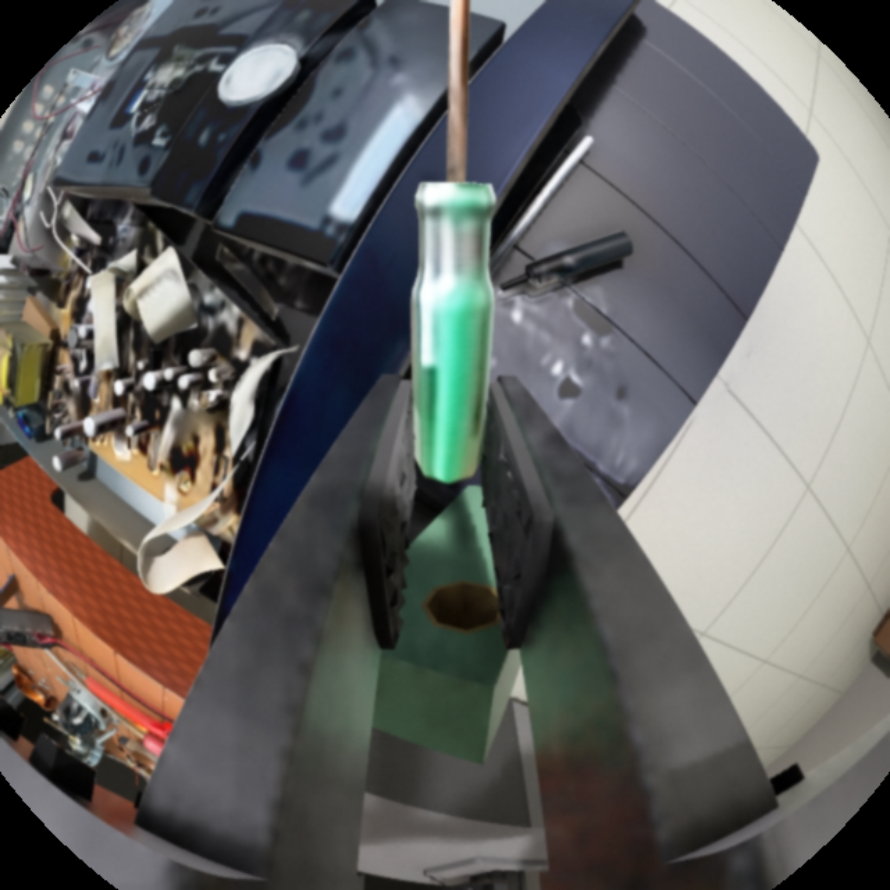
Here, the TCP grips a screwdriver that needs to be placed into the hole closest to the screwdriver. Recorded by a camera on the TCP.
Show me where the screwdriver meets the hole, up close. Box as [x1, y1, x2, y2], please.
[250, 190, 710, 650]
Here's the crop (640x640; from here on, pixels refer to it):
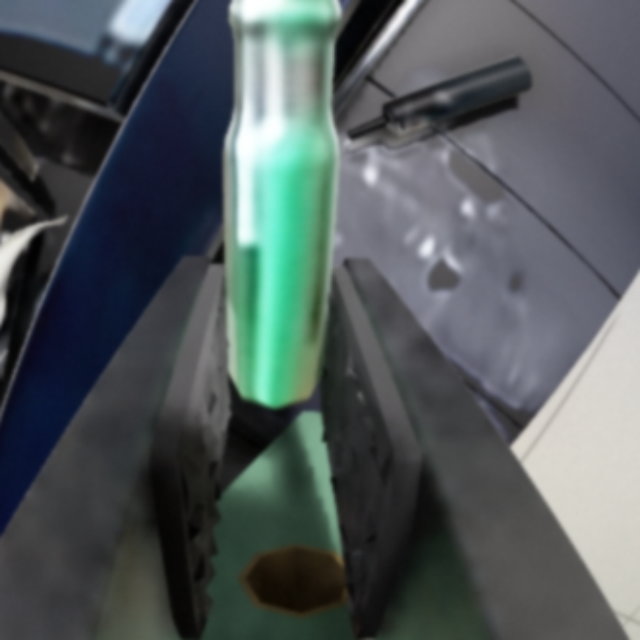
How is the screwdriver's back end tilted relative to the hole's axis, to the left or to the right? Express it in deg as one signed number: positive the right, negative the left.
2
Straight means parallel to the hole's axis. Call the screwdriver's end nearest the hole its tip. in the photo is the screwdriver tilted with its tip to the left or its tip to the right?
left
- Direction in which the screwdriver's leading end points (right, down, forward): [-0.02, 0.77, 0.64]
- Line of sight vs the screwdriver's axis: 47°
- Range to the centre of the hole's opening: 9.9 cm
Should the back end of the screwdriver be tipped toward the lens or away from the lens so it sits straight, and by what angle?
Away from the lens, 25°
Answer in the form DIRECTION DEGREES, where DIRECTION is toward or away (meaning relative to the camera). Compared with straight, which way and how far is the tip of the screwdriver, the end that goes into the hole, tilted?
away 25
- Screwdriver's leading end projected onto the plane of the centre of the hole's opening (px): (275, 577)
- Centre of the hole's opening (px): (298, 577)
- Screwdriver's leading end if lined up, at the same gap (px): (303, 383)
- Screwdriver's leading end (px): (275, 383)
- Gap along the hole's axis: 37.1 mm
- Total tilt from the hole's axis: 25°
